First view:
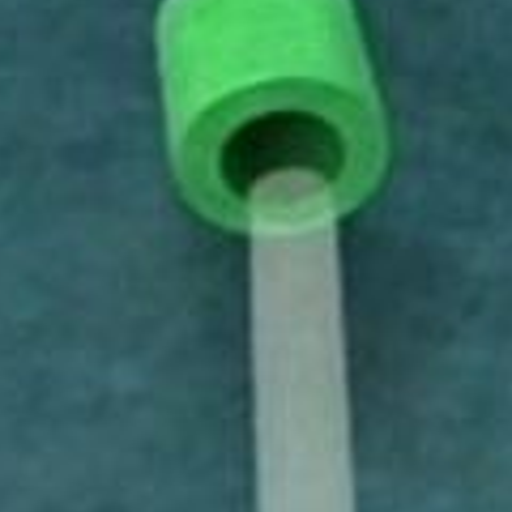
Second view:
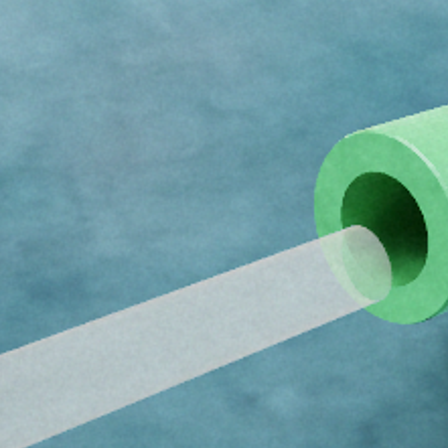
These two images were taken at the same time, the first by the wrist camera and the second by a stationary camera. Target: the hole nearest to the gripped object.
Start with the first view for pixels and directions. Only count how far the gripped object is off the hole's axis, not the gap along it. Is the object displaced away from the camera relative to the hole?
Yes
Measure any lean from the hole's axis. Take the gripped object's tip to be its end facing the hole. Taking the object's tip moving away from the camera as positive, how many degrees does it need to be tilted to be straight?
5°
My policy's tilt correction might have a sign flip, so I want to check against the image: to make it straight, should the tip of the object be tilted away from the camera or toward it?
The tip should be tilted away from the camera.
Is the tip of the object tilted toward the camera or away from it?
toward
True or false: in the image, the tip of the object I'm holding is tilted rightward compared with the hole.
True
